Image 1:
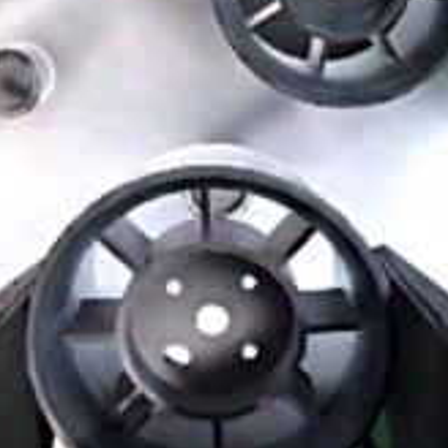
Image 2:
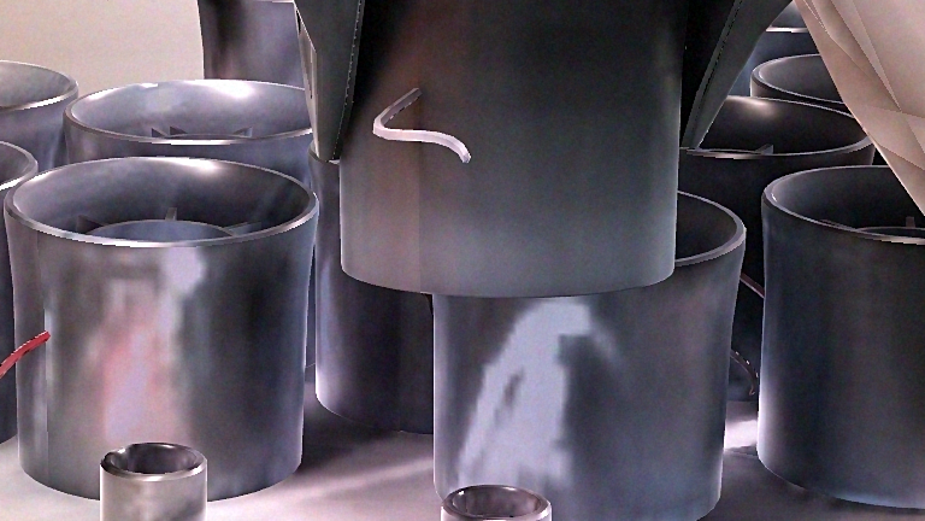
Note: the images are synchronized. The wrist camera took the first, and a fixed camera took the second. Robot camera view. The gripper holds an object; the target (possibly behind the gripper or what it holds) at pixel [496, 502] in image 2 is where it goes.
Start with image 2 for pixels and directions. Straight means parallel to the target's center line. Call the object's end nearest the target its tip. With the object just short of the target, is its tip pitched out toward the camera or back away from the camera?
Out toward the camera
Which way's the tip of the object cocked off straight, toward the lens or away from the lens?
Toward
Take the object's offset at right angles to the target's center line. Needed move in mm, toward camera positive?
-5.7 mm
